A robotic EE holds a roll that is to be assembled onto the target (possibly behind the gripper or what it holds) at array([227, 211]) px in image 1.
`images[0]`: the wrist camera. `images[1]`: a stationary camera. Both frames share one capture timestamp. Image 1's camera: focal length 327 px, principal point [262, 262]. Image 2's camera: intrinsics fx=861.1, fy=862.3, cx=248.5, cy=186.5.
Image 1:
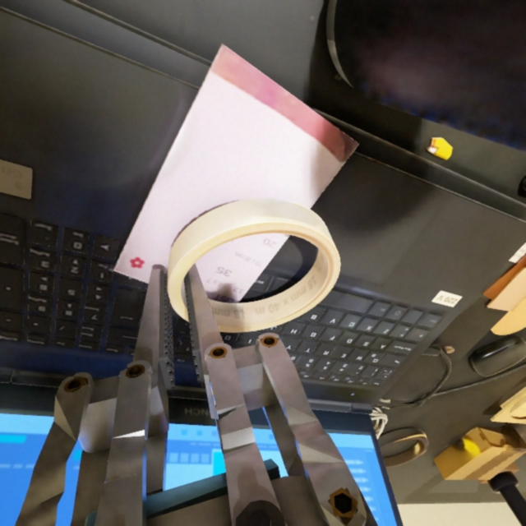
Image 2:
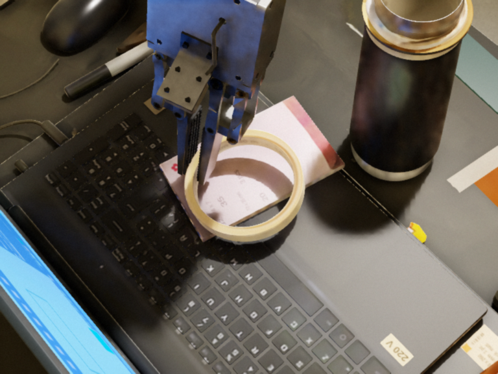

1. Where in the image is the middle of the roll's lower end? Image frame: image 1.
[251, 262]
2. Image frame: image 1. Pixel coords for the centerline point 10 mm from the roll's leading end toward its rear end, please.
[253, 274]
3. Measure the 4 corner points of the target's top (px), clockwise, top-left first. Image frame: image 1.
[223, 40], [360, 144], [230, 314], [109, 271]
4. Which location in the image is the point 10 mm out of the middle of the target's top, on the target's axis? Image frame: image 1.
[229, 219]
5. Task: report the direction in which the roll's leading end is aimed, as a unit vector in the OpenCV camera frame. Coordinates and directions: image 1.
[-0.16, -0.72, 0.67]
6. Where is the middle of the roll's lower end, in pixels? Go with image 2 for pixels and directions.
[246, 188]
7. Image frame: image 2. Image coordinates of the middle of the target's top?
[250, 164]
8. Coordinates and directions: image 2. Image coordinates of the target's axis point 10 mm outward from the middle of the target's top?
[249, 158]
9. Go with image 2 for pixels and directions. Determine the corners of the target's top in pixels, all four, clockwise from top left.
[156, 164], [294, 94], [345, 164], [202, 240]
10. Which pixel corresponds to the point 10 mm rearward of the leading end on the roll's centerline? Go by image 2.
[244, 184]
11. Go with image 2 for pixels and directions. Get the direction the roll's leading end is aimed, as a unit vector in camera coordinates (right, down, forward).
[0.13, 0.30, 0.94]
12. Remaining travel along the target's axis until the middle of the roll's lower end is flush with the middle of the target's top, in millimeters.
12.7 mm
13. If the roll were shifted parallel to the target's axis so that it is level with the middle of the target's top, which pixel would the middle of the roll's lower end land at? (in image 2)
[247, 195]
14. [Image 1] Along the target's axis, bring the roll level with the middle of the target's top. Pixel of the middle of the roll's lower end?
[248, 251]
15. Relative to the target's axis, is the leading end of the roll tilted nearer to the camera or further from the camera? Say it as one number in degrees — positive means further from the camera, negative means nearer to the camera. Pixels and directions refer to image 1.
-11.6
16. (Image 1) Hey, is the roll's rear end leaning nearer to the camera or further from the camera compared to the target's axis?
Further
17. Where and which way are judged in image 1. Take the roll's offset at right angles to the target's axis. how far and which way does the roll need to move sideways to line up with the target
7.9 mm left
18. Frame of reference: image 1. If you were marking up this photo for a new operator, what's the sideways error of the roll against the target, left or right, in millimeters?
Right, 7.9 mm
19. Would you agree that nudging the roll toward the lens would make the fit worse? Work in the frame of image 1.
No
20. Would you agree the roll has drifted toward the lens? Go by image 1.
No
